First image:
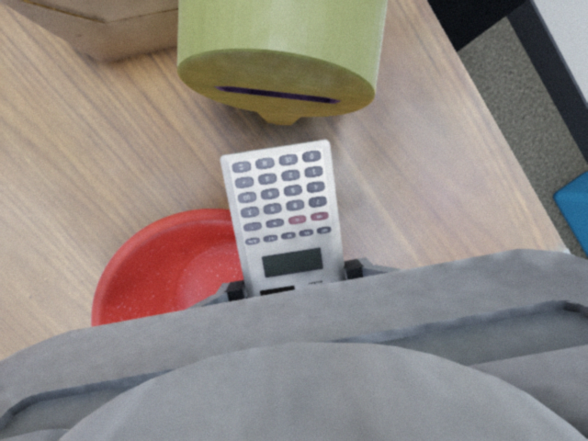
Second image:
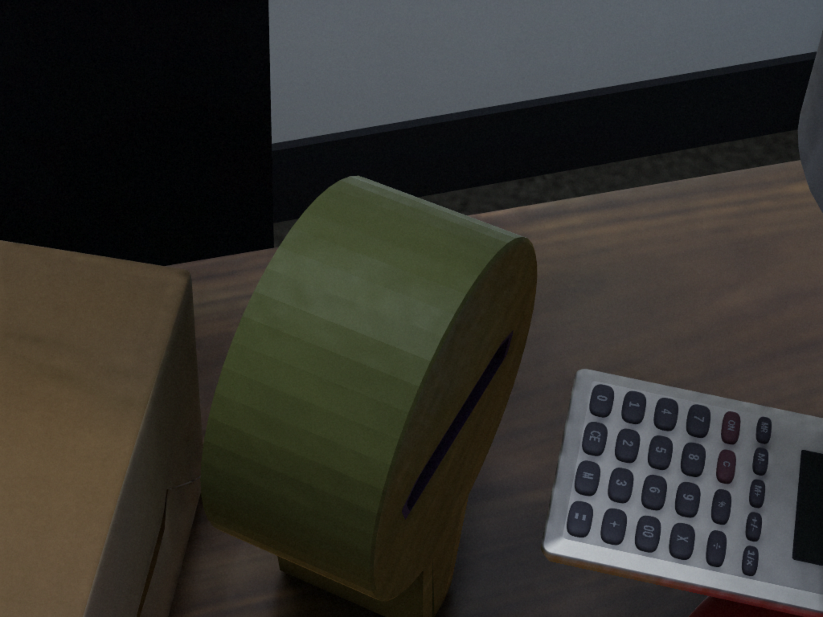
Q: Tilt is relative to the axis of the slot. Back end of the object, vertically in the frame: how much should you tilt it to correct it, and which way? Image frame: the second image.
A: 10.1°, down
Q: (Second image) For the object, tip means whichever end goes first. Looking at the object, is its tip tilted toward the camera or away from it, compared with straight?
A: toward
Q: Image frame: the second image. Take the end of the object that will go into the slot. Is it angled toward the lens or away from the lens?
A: Toward the lens
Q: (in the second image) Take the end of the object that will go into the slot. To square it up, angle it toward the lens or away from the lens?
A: Away from the lens
